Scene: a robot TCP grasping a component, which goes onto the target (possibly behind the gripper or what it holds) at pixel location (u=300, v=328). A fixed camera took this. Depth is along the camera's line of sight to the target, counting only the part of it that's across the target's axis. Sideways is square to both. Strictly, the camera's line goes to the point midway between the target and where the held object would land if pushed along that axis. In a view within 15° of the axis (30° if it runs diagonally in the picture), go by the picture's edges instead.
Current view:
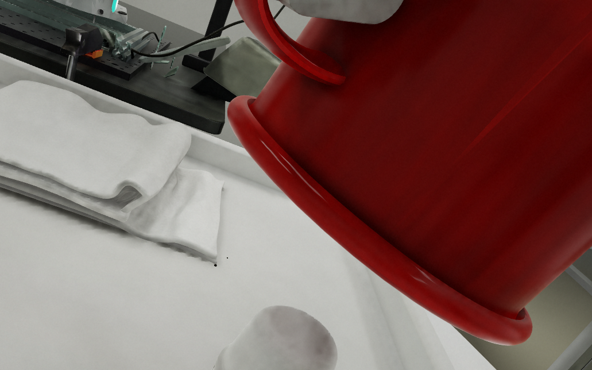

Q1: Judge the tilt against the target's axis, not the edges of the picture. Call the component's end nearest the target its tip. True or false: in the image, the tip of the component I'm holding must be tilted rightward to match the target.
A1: True

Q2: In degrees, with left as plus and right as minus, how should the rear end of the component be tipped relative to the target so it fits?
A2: +11°

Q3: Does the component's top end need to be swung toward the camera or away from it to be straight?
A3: The top end needs to be swung toward the camera.

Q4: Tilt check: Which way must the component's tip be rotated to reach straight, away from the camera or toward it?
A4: The tip must be rotated 6° away from the camera.
